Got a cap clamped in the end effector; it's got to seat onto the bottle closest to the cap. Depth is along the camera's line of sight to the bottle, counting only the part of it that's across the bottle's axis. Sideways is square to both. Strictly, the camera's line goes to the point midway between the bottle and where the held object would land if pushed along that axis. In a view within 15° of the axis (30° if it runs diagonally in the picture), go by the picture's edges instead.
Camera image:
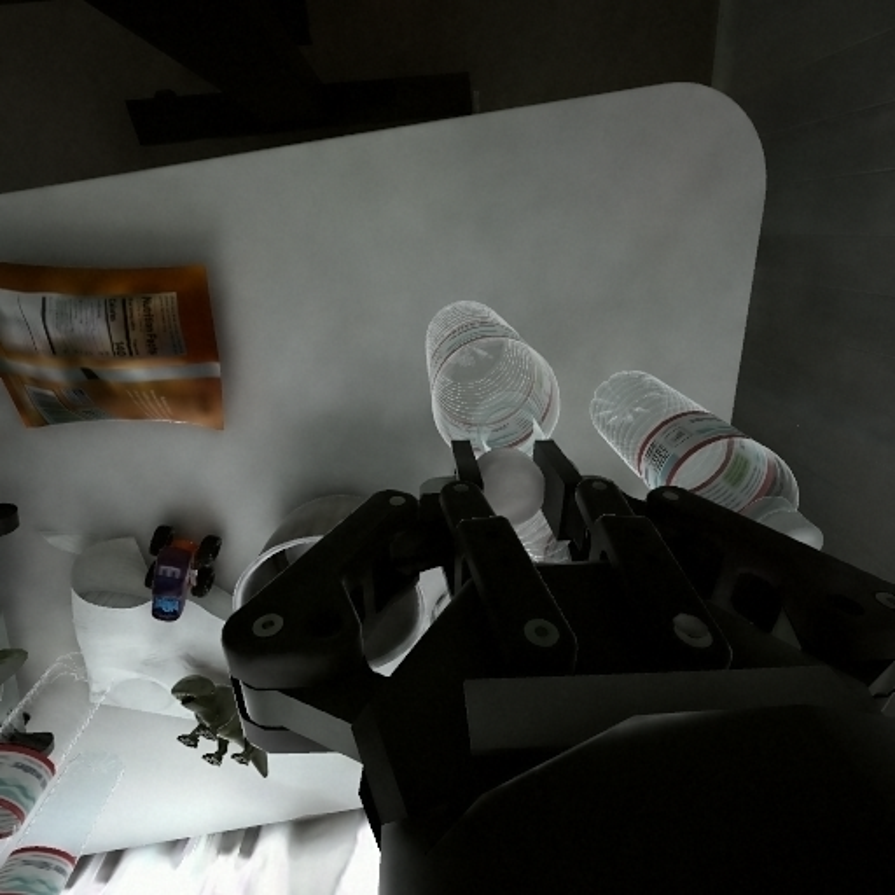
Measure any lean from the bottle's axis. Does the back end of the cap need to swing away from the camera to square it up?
Yes
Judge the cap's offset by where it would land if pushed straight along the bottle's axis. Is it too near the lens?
No
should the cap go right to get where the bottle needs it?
yes
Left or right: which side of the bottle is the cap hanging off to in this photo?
left
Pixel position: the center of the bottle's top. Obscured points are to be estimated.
(509, 434)
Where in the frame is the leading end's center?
(503, 482)
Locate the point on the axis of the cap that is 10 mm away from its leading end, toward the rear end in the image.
(508, 491)
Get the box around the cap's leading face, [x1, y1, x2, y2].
[466, 447, 539, 516]
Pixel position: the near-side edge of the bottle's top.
(498, 405)
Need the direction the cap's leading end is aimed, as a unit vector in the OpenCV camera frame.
[-0.07, -0.24, 0.97]
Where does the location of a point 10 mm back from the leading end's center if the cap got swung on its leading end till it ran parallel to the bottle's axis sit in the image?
(508, 497)
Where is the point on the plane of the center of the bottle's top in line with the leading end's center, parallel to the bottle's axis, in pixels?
(491, 451)
